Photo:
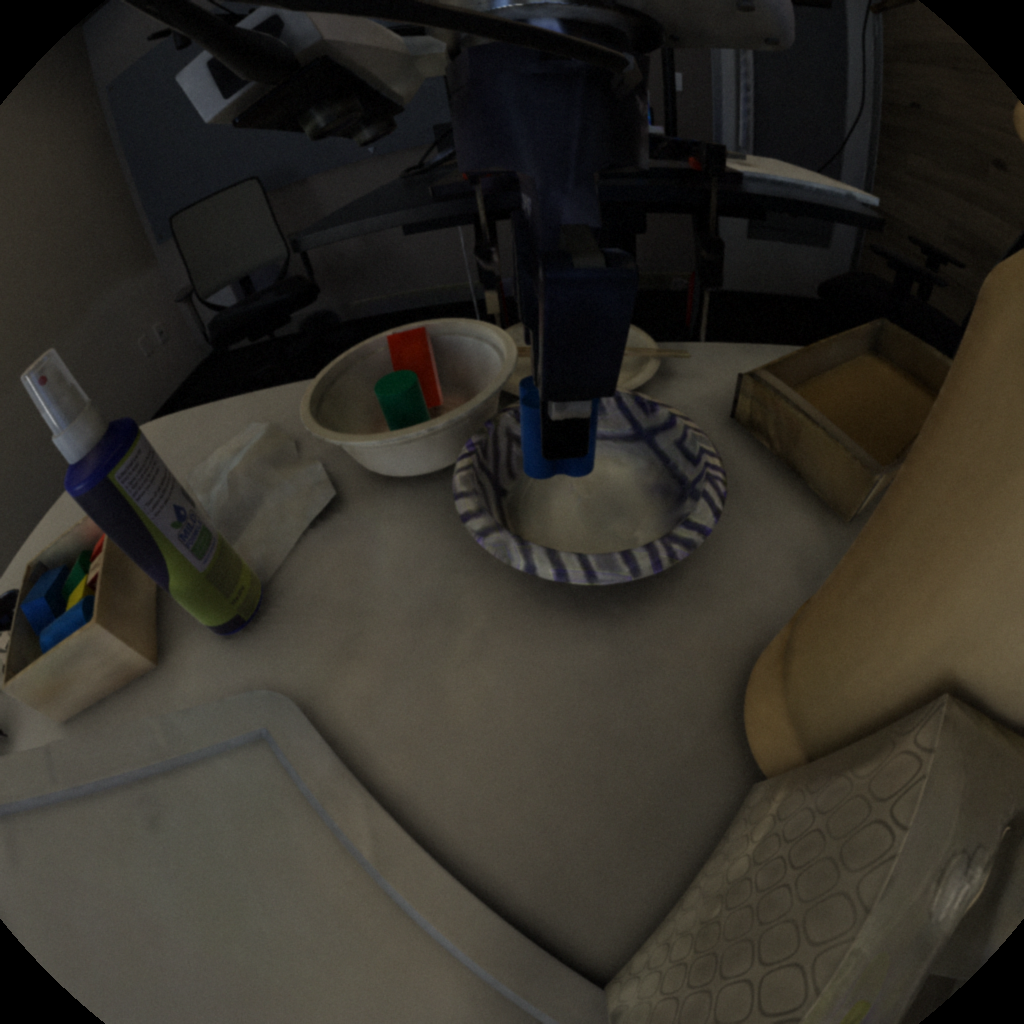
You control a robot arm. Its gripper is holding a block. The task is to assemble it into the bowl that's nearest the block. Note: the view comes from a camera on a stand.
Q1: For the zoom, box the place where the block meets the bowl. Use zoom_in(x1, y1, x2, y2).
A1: zoom_in(190, 230, 790, 830)
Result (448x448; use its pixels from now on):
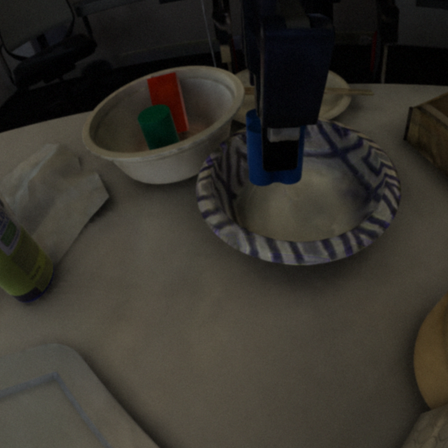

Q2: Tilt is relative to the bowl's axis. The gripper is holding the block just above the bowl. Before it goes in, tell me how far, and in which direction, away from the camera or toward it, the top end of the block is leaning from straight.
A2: 7 degrees, away from the camera

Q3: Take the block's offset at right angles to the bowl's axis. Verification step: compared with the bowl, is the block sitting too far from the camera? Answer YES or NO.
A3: NO

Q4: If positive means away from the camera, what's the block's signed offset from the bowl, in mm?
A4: -5 mm

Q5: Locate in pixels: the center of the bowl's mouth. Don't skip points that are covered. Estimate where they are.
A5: (298, 169)

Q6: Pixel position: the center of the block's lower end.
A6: (273, 169)

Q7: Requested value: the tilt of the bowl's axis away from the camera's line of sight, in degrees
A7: 47 degrees

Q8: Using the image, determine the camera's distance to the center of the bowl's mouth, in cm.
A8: 24.4 cm

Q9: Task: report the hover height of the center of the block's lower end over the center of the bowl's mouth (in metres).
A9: 0.005 m

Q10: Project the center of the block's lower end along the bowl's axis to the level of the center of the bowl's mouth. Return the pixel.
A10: (274, 174)

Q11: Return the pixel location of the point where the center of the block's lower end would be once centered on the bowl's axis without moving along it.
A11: (298, 163)
